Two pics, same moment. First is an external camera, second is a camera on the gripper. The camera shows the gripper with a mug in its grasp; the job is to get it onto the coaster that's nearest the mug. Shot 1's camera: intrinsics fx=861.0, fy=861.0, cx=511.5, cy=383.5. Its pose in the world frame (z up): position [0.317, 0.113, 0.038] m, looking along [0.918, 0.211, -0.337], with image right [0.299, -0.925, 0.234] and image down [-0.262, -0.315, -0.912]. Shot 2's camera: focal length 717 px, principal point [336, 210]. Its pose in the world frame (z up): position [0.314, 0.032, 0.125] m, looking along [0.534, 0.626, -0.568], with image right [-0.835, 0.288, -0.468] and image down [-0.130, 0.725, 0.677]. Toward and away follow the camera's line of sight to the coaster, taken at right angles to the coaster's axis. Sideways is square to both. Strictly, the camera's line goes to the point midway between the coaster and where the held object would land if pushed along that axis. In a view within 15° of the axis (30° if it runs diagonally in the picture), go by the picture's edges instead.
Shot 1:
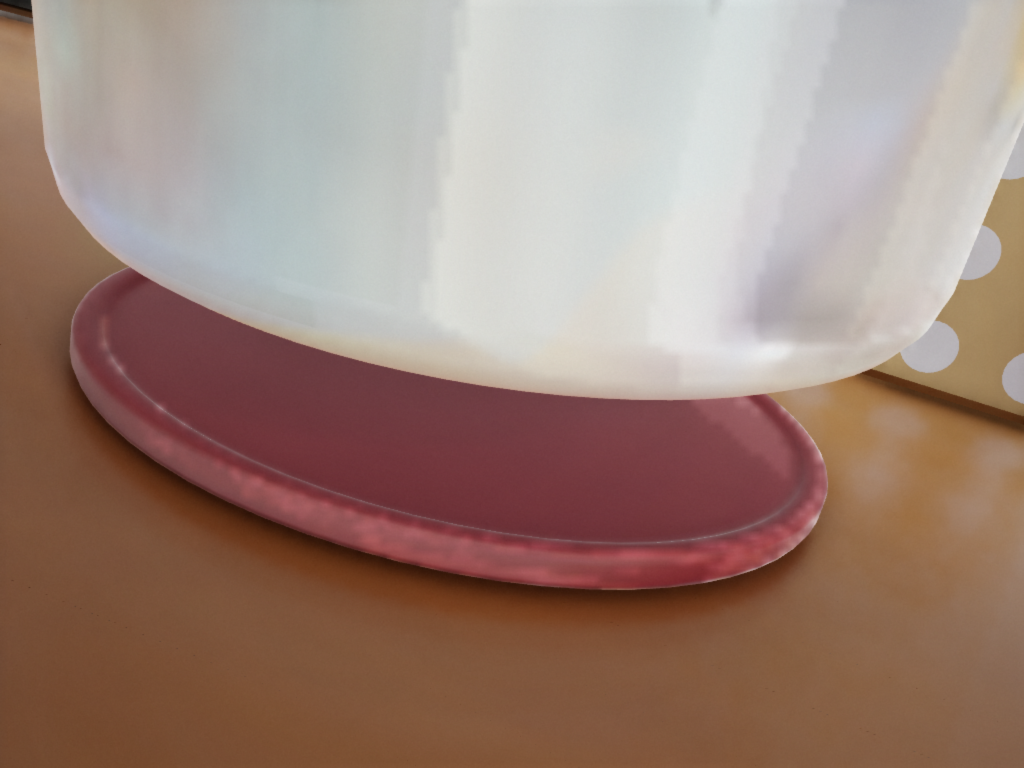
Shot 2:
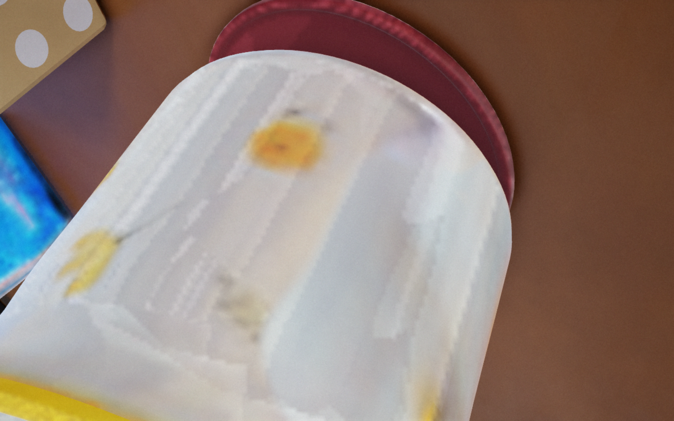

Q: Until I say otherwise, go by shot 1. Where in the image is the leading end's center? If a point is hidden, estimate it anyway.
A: [507, 221]

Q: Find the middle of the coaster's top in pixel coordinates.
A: [471, 353]

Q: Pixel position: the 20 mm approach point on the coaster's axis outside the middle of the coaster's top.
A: [508, 196]

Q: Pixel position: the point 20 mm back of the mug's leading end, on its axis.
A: [537, 29]

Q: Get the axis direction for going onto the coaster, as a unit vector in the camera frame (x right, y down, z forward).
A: [-0.23, 0.91, 0.34]

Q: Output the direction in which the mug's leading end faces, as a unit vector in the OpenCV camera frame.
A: [-0.15, 0.88, 0.45]

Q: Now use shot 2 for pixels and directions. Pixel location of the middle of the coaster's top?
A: [347, 152]

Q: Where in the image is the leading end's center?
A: [332, 193]

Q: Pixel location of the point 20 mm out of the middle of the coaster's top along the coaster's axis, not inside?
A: [310, 202]

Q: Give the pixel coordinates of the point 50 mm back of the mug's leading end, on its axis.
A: [247, 367]

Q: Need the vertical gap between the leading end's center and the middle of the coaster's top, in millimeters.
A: 18 mm

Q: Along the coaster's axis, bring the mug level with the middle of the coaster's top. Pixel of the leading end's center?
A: [365, 147]

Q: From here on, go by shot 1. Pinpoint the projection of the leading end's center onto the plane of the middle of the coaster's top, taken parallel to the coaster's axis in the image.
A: [471, 372]

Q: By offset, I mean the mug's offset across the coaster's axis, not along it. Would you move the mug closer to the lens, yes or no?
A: No

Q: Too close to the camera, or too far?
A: Too close.

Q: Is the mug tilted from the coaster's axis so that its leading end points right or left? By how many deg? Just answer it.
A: right, 4.5 degrees

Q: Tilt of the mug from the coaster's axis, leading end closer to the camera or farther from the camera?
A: farther

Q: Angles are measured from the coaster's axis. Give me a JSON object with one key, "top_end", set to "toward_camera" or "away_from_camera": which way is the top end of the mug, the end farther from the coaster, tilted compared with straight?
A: {"top_end": "toward_camera"}

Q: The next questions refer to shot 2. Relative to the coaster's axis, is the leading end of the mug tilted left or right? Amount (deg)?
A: left, 7.4 degrees

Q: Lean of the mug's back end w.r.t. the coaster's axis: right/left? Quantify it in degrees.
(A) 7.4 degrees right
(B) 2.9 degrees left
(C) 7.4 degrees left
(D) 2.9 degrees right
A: A

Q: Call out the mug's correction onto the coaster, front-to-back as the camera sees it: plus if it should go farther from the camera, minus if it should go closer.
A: +6 mm

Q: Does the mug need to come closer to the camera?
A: No.
